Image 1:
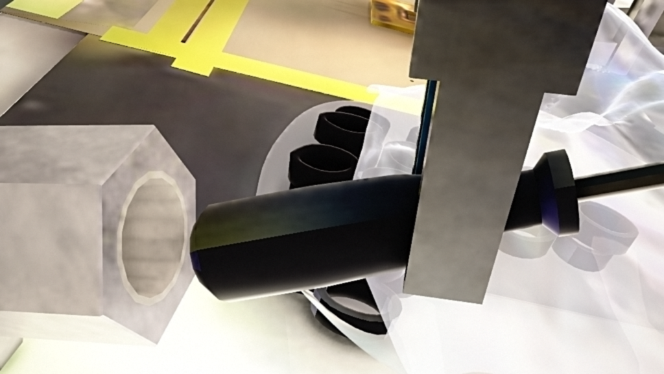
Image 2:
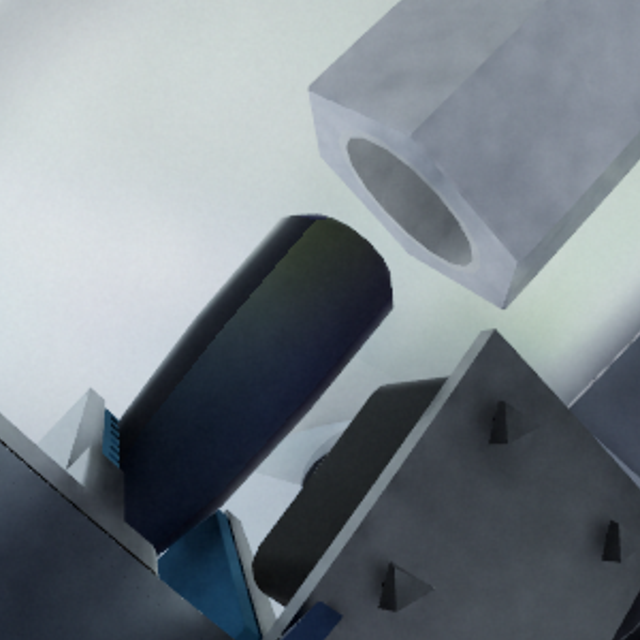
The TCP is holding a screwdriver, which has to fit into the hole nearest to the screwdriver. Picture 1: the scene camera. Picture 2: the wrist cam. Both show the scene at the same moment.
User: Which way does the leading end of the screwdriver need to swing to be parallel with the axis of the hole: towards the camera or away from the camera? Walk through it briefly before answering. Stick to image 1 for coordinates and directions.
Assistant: If it were straight, the screwdriver would be seen about 68° from end-on
It's seen about 61° from end-on
Its rear end leans 68 - 61 = 7° towards the camera, so its leading end points away from the camera
=> towards

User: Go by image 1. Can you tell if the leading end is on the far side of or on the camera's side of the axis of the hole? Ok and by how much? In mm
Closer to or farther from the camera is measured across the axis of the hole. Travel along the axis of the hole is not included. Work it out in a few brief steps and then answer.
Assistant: Image 1: leading end at (209, 253), hole at (156, 236)
Image 2: leading end at (349, 252), hole at (409, 203)
Let g be the gap along the axis, d the offset away from image 1's camera, and s the offset downward in image 1
s ≈ 4.0 mm
In image 1 it looks 13.6 mm out along the axis: 0.89 g + 0.46 d - 0.01 s = 13.6
In image 2 it looks -1.6 mm across the axis (right is positive): 0.6 d - 0.8 s = -1.6
Solving: g = 13.9 mm, d = 2.7 mm
=> far side, 2.7 mm

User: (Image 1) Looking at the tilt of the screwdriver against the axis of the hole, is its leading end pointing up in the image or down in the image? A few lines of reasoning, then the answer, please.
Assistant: Leading end at (209, 253)
50 mm back along its center line: (394, 220)
If it were straight, that would be at (401, 260)
The difference has a component of 39.1 px up in the image
At about 4.16 px/mm, that's 39.1 / 4.16 = 9.4 mm
Its rear end leans asin(9.4 / 50) = 11° that way, so its leading end points down in the image
=> down

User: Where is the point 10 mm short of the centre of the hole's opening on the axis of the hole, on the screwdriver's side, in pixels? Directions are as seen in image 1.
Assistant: (192, 237)

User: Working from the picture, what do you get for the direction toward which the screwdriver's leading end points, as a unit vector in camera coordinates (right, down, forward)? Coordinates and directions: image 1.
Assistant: [-0.94, 0.19, 0.29]

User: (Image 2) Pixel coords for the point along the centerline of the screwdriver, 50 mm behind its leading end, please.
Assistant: (183, 454)

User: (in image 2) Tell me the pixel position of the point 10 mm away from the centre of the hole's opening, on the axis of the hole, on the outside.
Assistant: (373, 240)

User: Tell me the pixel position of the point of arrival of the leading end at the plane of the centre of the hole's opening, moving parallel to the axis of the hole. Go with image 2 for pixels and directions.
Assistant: (398, 202)

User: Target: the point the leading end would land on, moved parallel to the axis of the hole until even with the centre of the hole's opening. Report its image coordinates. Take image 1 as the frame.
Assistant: (160, 252)

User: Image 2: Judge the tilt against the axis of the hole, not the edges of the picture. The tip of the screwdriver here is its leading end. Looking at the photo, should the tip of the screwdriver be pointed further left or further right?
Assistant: It should be pointed further right.

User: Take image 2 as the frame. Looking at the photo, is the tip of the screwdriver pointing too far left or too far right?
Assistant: It's pointing too far left.
